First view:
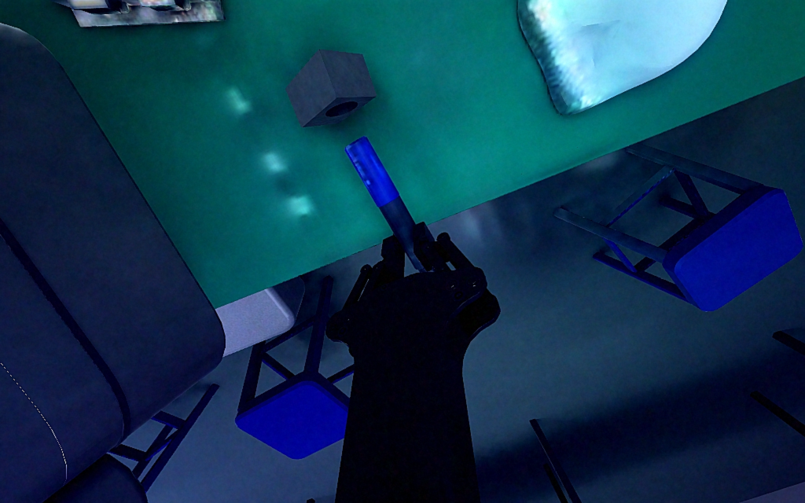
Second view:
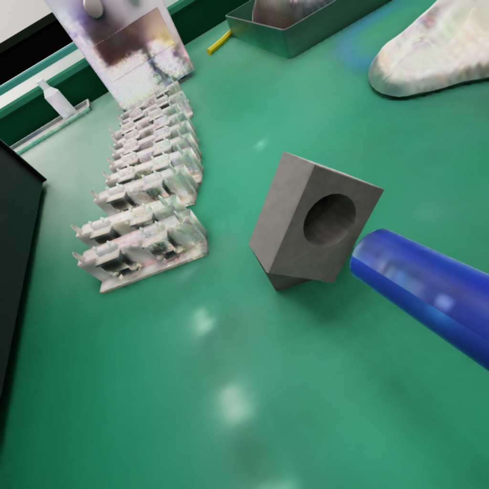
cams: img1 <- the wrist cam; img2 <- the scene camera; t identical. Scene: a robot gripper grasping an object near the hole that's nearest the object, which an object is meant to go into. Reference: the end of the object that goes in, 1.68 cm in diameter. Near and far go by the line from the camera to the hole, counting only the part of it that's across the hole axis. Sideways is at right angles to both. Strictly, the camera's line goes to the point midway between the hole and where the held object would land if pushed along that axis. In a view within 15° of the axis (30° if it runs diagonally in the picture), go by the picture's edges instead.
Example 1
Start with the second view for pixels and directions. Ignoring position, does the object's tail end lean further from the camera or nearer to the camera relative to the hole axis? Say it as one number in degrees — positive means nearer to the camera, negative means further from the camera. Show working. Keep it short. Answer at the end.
Leading end at (368, 252)
20 mm back along its center line: (436, 291)
If it were straight, that would be at (424, 293)
The difference has a component of 8.3 px further from the camera
At about 2.32 px/mm, that's 8.3 / 2.32 = 3.6 mm
Its tail end leans asin(3.6 / 20) = 10° that way, so its leading end points nearer to the camera
So: -10

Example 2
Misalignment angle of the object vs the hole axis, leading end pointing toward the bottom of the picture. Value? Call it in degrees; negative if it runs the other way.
6

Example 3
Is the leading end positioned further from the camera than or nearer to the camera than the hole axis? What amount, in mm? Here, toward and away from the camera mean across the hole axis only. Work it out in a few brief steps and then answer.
The second view: leading end at (368, 252), hole at (330, 222)
The first view: leading end at (354, 141), hole at (341, 109)
Let g be the gap along the axis, d the offset away from the second view's camera, and s the offset downward in the second view
s ≈ 0.7 mm
In the second view it looks 14.2 mm out along the axis: 0.66 g + 0.75 d = 14.2
In the first view it looks 19.2 mm out along the axis: 0.96 g + 0.23 d + 0.14 s = 19.2
Solving: g = 19.5 mm, d = 1.8 mm
So: 1.8 mm further

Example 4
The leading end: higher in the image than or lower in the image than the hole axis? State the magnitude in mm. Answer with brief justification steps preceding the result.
Leading end at (368, 252), hole at (330, 222)
Gap along the axis ≈ 19.4 mm
Pushed straight in, it lands at (332, 225)
Its miss has a component of 1.9 px toward the bottom of the picture
Scale that way ≈ 2.91 px/mm
Offset = 1.9 / 2.91 = 0.7 mm
So: 0.7 mm lower
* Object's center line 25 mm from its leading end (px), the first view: (375, 177)
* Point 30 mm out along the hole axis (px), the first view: (360, 158)
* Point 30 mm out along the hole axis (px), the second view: (393, 267)
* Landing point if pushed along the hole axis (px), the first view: (342, 110)

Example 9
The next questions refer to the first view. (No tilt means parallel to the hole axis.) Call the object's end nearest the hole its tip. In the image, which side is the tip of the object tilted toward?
Left

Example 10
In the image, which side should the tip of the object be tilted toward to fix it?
Right

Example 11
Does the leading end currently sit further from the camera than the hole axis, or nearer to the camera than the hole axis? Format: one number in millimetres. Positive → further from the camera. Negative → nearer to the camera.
2.0

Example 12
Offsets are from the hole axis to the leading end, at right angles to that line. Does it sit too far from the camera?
Yes.
